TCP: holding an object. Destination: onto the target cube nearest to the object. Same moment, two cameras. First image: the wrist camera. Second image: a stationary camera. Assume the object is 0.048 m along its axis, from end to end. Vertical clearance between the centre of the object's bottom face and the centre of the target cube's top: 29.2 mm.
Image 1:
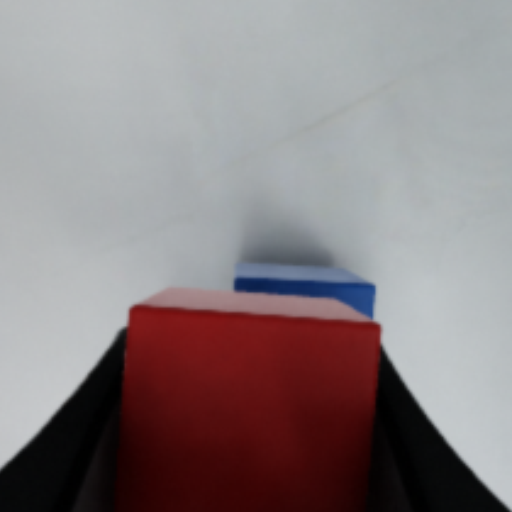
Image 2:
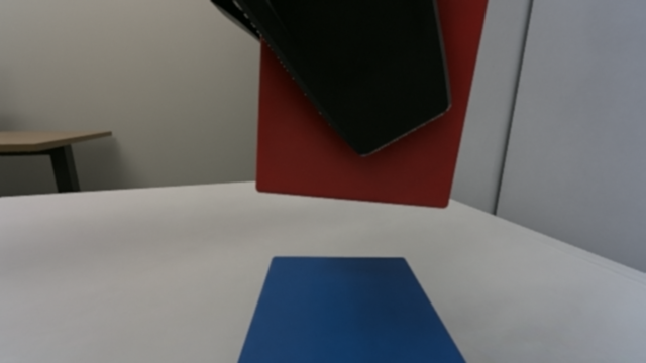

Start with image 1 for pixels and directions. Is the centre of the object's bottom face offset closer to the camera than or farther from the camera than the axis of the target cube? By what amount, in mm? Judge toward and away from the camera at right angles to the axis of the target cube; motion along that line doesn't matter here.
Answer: 7 mm closer

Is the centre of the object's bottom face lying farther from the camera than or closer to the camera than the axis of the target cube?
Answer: Closer

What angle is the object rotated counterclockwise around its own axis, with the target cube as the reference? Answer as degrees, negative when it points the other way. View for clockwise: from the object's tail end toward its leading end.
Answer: -1

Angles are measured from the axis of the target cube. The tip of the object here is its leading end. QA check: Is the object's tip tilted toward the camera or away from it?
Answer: The tip is tilted 4° away from the camera.

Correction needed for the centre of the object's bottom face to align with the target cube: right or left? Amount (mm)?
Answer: 18 mm right

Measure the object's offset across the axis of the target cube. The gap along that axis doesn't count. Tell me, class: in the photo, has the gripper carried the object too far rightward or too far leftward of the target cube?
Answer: It has carried it too far leftward.

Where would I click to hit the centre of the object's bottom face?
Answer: x=247, y=373

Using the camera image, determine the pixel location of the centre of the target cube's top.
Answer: x=301, y=350

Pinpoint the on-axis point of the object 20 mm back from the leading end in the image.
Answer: x=247, y=393

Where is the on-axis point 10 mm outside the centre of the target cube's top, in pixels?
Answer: x=305, y=359

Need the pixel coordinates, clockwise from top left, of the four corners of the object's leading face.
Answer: x=167, y=285, x=338, y=298, x=324, y=457, x=154, y=449

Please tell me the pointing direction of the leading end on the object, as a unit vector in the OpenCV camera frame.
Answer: [-0.09, -0.04, 0.99]

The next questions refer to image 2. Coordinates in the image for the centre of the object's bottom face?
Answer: x=345, y=180

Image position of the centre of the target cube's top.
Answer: x=344, y=298

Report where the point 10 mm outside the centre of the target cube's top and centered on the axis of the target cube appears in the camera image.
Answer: x=346, y=266

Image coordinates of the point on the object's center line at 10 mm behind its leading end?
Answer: x=348, y=149

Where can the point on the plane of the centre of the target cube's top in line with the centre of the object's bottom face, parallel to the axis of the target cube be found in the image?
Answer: x=342, y=262

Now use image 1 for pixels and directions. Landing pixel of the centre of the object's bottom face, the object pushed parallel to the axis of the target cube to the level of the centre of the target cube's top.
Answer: x=245, y=346

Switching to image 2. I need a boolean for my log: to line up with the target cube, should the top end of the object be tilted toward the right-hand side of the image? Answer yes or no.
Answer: no

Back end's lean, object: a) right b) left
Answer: a
